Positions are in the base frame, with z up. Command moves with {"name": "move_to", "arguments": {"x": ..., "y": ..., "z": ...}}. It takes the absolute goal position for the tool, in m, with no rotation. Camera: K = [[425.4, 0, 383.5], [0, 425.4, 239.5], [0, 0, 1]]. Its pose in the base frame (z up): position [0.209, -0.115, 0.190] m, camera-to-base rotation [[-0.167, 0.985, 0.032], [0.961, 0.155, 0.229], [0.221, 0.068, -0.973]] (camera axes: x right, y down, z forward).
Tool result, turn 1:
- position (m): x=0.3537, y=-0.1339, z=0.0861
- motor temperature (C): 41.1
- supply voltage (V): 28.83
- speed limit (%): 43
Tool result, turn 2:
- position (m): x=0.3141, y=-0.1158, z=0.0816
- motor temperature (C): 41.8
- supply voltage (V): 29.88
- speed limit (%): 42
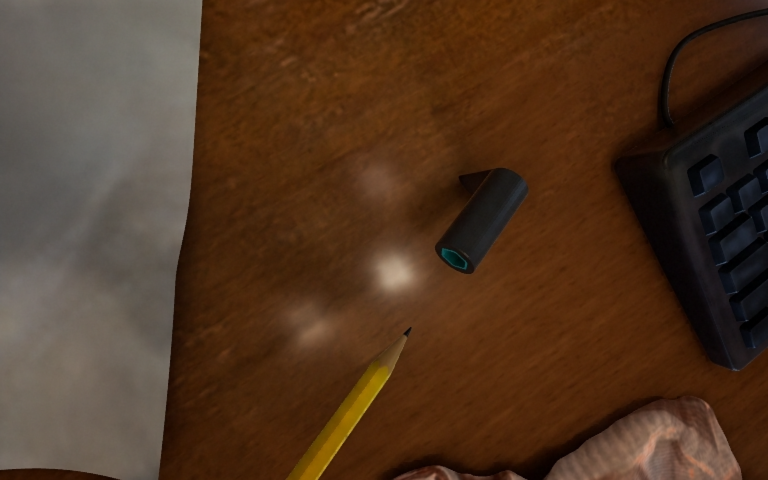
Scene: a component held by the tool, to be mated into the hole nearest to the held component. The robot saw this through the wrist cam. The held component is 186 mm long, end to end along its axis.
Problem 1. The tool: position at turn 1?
x=0.3537, y=-0.1339, z=0.0861
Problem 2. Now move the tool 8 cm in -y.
{"name": "move_to", "arguments": {"x": 0.3141, "y": -0.1958, "z": 0.0816}}
